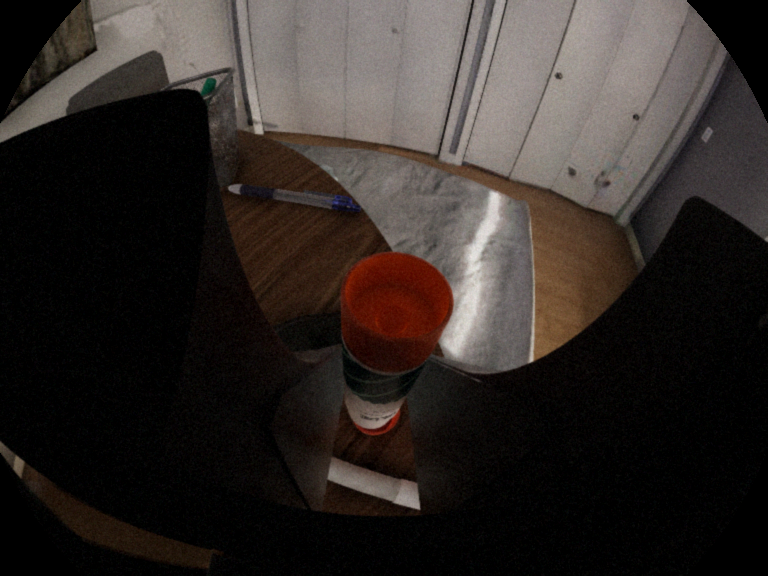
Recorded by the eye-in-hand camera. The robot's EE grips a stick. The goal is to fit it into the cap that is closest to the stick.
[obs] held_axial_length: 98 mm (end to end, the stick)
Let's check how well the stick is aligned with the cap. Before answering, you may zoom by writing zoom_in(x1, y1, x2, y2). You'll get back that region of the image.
zoom_in(320, 330, 470, 480)
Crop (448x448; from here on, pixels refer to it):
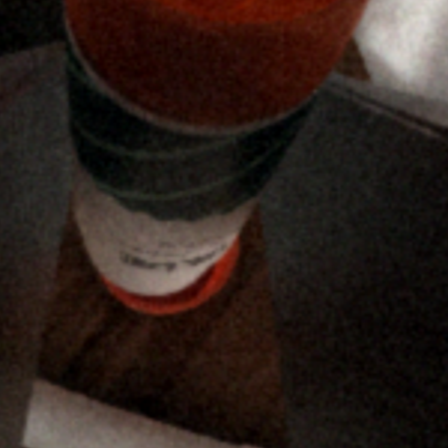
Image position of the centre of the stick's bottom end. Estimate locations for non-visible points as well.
(151, 230)
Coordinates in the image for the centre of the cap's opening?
(165, 239)
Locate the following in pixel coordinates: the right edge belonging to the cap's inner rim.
(233, 239)
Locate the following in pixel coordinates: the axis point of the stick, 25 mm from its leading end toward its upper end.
(161, 187)
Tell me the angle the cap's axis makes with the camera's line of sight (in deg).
7
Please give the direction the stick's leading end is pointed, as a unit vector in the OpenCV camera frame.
[-0.11, 0.63, 0.77]
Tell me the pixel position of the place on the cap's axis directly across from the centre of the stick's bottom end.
(166, 236)
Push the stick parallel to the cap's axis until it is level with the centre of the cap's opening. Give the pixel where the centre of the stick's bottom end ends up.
(150, 233)
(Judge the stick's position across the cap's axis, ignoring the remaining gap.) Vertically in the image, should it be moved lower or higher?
Lower
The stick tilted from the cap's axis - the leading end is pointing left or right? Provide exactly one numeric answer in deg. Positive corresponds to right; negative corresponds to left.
-2
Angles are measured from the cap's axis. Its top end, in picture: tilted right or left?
right
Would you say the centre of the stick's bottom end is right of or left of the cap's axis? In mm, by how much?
2.7 mm left
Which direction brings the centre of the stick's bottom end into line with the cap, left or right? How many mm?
2.7 mm right
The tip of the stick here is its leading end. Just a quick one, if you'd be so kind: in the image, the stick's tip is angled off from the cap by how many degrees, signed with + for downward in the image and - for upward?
+8°
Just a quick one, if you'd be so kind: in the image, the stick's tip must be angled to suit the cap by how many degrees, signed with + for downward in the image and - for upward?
-8°
